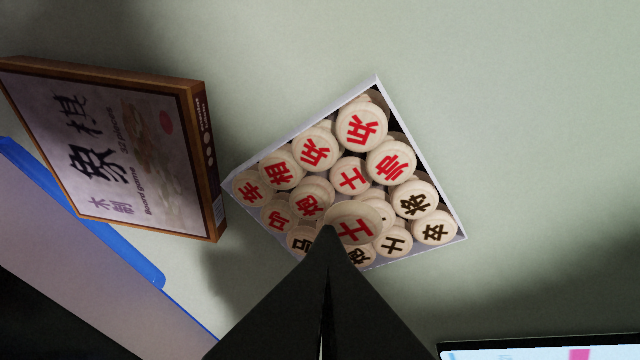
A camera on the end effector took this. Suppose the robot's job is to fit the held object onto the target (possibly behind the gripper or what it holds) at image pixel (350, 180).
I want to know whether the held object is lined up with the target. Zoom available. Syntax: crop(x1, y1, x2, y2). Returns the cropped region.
crop(280, 100, 450, 270)
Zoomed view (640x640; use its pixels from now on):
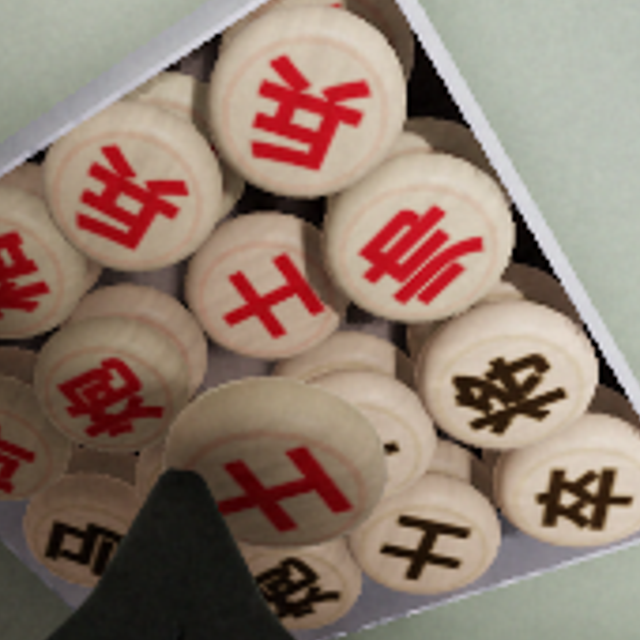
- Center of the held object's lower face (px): x=274, y=441
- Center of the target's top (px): x=265, y=301
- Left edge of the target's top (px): x=188, y=295
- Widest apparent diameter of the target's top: 156 px
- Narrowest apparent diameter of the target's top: 129 px
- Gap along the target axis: 38 mm
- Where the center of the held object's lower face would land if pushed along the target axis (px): x=284, y=278

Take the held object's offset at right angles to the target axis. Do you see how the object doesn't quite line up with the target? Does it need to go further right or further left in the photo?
It needs to go further left.

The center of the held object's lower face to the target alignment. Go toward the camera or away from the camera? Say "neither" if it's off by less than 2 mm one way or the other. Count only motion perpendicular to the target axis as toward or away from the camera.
Away

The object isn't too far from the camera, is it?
No, it isn't.

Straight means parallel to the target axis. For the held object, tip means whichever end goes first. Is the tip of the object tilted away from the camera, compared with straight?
No

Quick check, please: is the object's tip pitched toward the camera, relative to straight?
Yes
